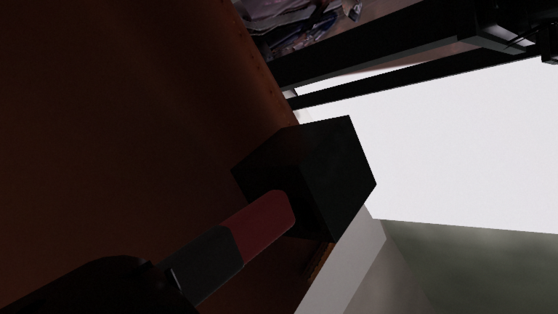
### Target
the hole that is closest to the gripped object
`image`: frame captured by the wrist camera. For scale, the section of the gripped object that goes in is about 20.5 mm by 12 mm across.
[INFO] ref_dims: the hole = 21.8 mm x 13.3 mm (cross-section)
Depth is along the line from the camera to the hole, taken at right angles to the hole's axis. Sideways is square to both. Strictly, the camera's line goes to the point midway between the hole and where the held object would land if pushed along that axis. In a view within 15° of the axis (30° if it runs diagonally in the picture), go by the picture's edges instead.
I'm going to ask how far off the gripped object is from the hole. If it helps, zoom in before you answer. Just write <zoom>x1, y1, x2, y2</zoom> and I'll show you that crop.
<zoom>130, 110, 330, 310</zoom>
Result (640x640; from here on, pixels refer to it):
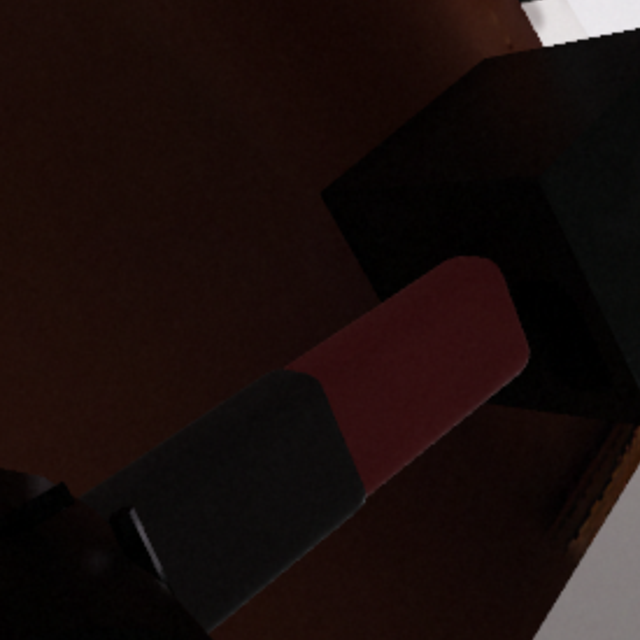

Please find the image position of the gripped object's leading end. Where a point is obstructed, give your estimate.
(499, 303)

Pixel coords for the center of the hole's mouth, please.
(561, 337)

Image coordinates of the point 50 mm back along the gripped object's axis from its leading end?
(240, 501)

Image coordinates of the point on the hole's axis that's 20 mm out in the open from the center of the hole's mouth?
(487, 425)

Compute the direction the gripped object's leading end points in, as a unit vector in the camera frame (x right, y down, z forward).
[0.67, -0.41, 0.62]

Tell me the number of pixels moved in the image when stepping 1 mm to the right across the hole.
6.5

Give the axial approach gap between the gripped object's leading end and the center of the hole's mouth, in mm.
3 mm

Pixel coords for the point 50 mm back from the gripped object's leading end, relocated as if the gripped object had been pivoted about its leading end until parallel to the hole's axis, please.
(273, 548)

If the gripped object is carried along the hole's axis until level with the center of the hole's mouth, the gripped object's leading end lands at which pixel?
(509, 292)

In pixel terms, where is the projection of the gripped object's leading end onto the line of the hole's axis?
(551, 349)

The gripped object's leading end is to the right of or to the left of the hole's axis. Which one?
Left

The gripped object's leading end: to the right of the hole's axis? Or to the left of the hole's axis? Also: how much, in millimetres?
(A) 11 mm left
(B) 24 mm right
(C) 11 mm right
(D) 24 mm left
A

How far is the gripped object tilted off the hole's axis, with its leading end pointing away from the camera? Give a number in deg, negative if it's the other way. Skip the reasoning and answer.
2

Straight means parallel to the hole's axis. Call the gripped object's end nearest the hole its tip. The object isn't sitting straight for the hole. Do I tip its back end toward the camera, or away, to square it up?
Away

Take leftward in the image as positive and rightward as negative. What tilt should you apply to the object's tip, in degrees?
8°
